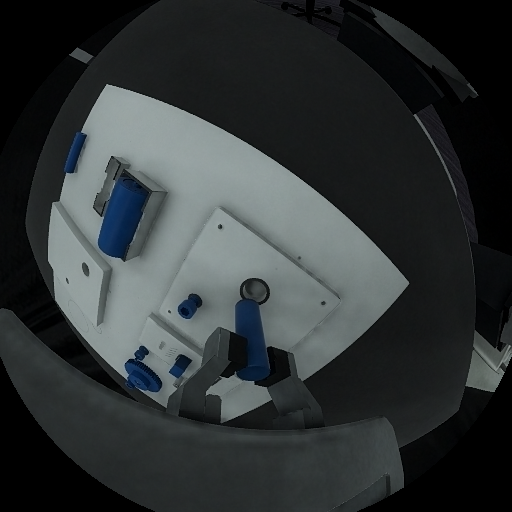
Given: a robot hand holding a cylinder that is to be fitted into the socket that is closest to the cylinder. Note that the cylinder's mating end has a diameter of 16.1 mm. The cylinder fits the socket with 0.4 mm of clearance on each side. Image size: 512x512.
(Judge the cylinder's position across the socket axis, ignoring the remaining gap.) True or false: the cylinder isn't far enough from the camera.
False
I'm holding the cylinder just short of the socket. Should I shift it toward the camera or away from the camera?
I should shift it toward the camera.
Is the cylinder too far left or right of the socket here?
left
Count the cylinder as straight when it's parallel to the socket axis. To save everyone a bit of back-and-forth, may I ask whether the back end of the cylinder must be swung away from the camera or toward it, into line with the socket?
Toward
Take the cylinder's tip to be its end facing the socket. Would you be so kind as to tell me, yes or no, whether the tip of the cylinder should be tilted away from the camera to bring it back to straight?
Yes
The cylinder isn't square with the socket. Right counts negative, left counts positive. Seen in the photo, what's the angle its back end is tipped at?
-15.2°
